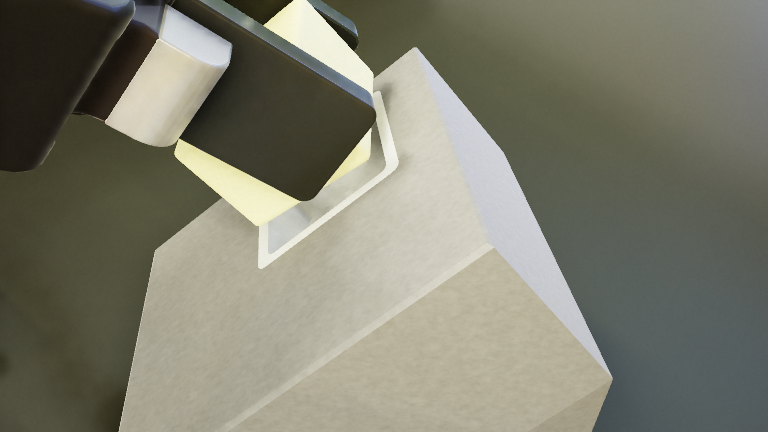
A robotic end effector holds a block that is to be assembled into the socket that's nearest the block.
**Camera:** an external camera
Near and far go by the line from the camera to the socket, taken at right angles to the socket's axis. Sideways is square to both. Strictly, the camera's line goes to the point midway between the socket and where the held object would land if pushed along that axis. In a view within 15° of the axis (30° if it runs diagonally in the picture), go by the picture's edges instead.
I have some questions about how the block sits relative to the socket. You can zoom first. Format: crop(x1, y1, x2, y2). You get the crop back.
crop(200, 60, 480, 340)
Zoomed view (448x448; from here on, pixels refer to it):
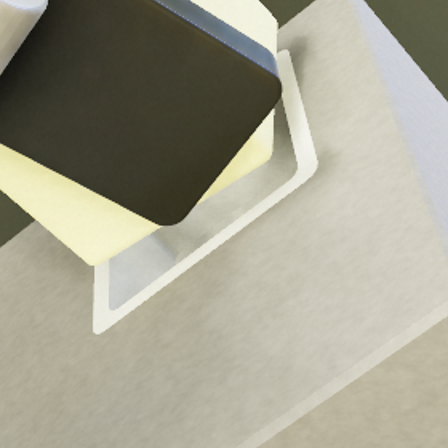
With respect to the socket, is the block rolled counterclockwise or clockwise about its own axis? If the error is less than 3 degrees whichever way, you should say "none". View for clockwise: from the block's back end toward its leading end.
Clockwise
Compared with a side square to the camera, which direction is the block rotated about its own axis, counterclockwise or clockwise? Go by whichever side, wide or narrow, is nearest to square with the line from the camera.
Clockwise
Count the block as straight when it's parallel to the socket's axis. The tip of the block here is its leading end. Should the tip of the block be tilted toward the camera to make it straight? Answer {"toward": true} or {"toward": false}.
{"toward": true}
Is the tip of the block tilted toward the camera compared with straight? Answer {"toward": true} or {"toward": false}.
{"toward": false}
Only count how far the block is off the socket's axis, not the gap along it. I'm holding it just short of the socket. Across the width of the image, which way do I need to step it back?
To the left.
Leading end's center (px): [190, 143]
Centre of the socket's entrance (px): [195, 183]
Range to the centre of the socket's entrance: 17.0 cm
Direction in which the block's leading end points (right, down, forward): [0.62, 0.59, 0.52]
